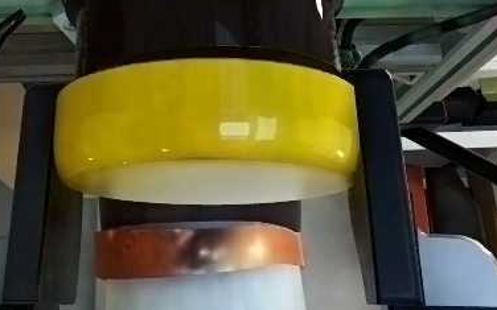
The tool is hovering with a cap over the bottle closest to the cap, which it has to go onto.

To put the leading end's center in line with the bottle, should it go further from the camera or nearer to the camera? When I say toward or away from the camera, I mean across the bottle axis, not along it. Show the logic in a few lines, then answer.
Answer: Leading end at [207, 105], bottle at [207, 93]
Gap along the axis ≈ 1.2 mm
Pushed straight on, it lands at [207, 99]
Its miss has a component of 5.7 px further from the camera
Scale that way ≈ 1.48 px/mm
Offset = 5.7 / 1.48 = 3.9 mm
Answer: nearer

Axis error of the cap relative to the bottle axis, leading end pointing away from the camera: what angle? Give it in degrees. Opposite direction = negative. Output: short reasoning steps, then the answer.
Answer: Leading end at [207, 105]
10 mm back along its center line: [208, 158]
If it were straight, that would be at [209, 158]
The difference has a component of 0.0 px further from the camera
At about 1.06 px/mm, that's 0.0 / 1.06 = 0.0 mm
Its back end leans asin(0.0 / 10) = 0° that way
Answer: 0
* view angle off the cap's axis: 75°
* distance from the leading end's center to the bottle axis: 3.9 mm
